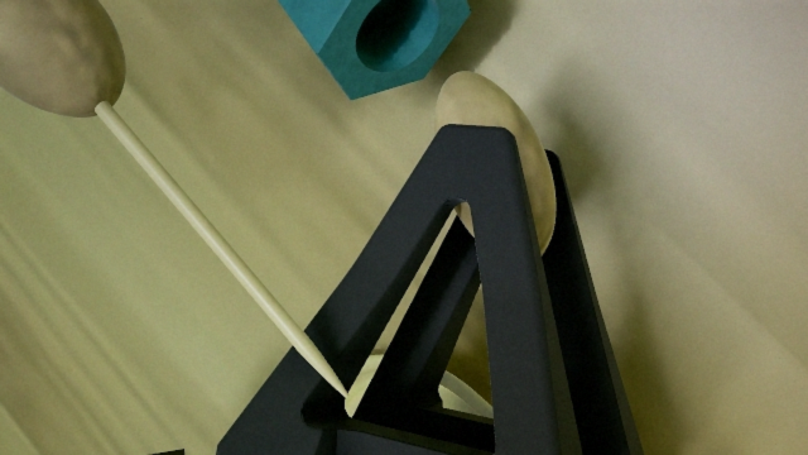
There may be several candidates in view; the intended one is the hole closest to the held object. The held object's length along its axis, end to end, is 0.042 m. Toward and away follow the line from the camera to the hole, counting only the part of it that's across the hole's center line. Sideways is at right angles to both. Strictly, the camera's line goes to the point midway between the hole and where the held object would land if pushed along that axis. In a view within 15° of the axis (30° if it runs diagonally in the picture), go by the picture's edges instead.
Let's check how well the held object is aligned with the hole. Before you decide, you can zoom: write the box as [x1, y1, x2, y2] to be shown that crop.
[320, 0, 530, 210]
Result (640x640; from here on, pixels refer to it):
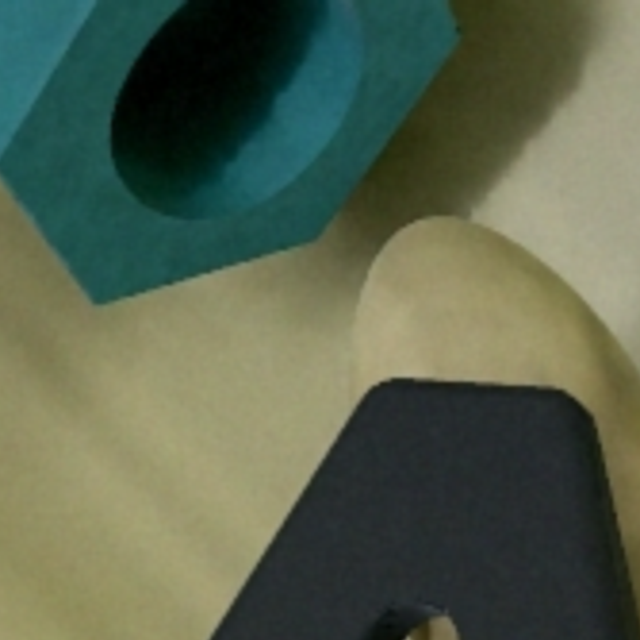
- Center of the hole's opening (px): (237, 99)
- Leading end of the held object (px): (417, 224)
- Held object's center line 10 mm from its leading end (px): (467, 358)
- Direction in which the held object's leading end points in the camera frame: [-0.33, -0.93, 0.15]
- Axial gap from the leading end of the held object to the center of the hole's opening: 23 mm
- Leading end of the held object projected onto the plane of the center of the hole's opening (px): (252, 23)

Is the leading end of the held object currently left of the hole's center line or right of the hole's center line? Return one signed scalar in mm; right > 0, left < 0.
+4

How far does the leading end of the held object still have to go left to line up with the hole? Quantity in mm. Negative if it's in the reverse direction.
+4

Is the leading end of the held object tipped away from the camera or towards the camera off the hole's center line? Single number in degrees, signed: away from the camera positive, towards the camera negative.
-17

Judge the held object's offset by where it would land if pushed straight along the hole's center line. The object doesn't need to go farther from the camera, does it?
Yes, it does.

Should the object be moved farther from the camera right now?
Yes

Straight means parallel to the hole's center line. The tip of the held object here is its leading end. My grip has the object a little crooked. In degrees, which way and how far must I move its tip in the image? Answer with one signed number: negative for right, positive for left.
18°
